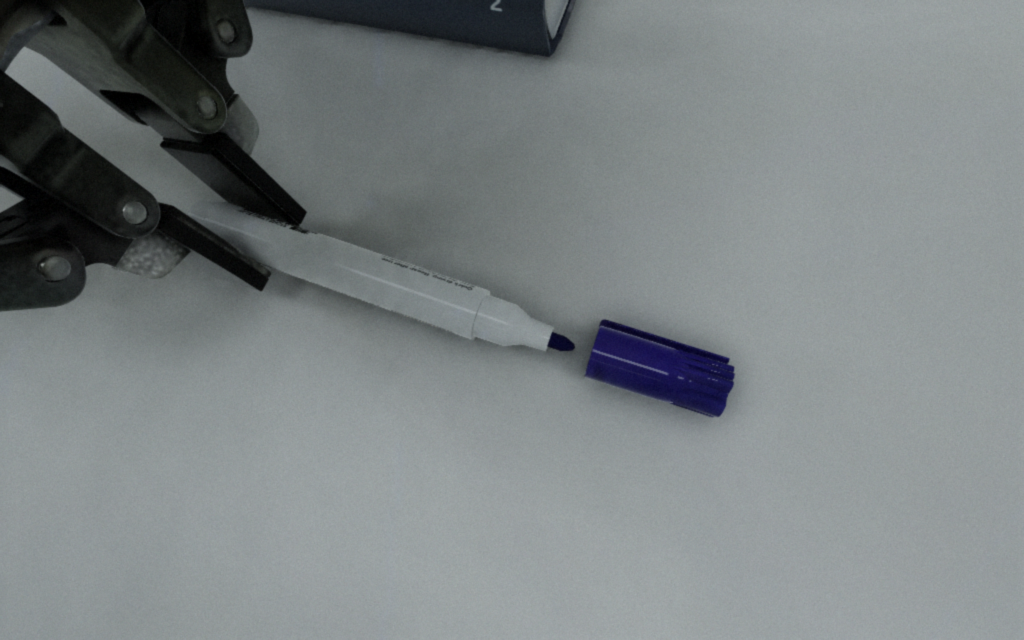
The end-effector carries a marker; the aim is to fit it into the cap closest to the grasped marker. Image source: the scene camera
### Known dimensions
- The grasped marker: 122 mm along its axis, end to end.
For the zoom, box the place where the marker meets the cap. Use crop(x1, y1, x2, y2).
crop(480, 290, 620, 430)
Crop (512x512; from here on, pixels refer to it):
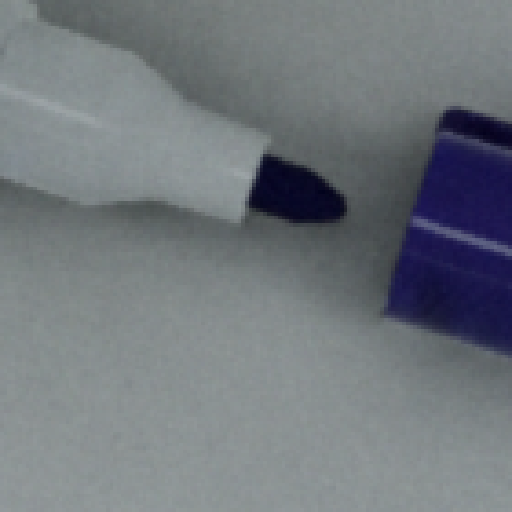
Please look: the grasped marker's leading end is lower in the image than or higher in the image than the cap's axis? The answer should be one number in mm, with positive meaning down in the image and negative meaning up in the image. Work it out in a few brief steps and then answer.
Leading end at (347, 212), cap at (410, 223)
Gap along the axis ≈ 4.7 mm
Pushed straight in, it lands at (406, 230)
Its miss has a component of 7.8 px down in the image
Scale that way ≈ 12.84 px/mm
Offset = 7.8 / 12.84 = 0.6 mm
Answer: +0.6
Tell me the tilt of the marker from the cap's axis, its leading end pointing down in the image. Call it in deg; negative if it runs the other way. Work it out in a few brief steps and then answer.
Leading end at (347, 212)
20 mm back along its center line: (104, 127)
If it were straight, that would be at (105, 135)
The difference has a component of 7.5 px up in the image
At about 12.67 px/mm, that's 7.5 / 12.67 = 0.6 mm
Its tail end leans asin(0.6 / 20) = 2° that way, so its leading end points down in the image
Answer: +2
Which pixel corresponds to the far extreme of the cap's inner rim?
(412, 224)
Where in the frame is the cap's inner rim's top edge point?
(435, 143)
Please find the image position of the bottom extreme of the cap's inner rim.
(385, 303)
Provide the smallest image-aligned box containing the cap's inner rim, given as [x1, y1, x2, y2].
[385, 144, 434, 302]
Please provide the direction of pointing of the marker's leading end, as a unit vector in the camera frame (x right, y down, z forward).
[0.94, 0.32, -0.12]
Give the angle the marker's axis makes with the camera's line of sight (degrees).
89°
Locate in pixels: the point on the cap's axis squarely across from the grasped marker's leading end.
(352, 205)
